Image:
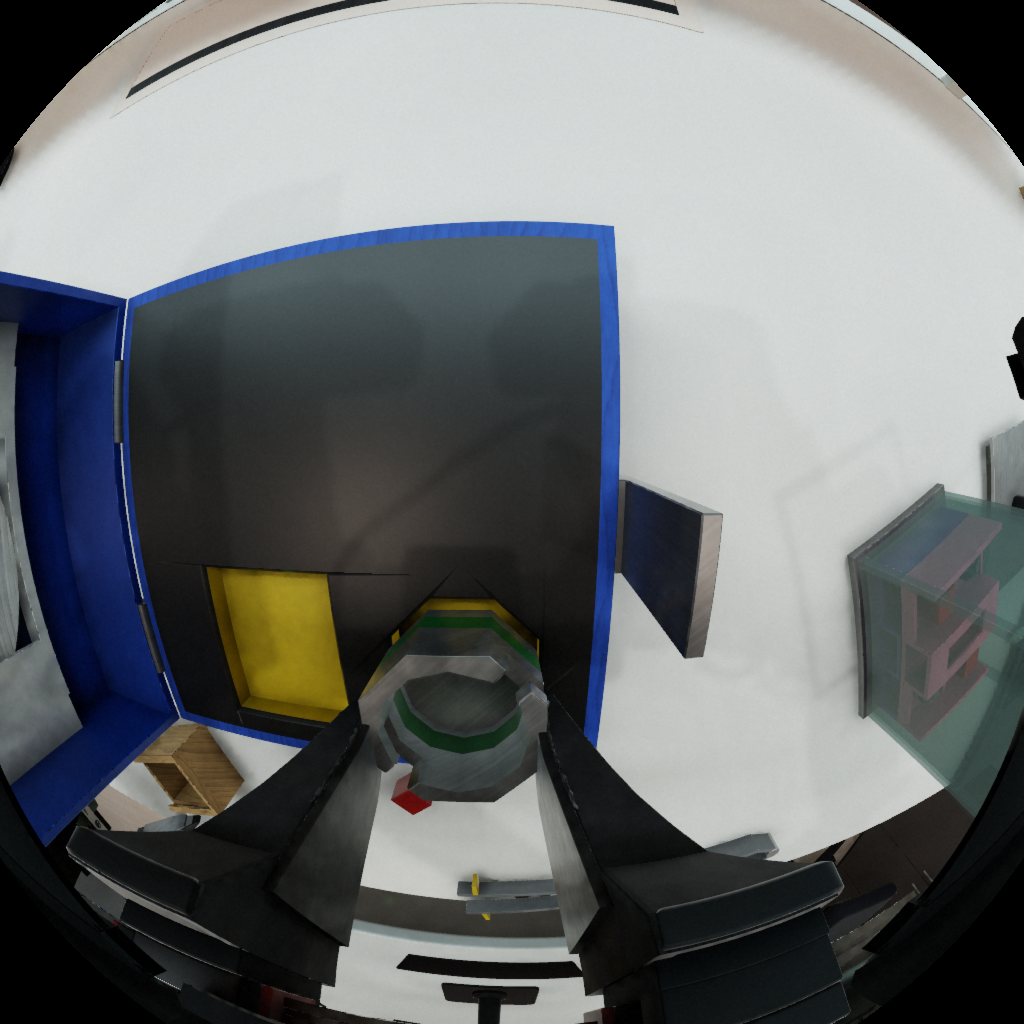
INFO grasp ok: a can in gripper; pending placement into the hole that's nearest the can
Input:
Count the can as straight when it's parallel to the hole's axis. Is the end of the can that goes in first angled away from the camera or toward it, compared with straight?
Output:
away
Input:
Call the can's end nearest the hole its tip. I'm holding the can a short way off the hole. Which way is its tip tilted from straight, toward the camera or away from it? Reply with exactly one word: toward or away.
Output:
away
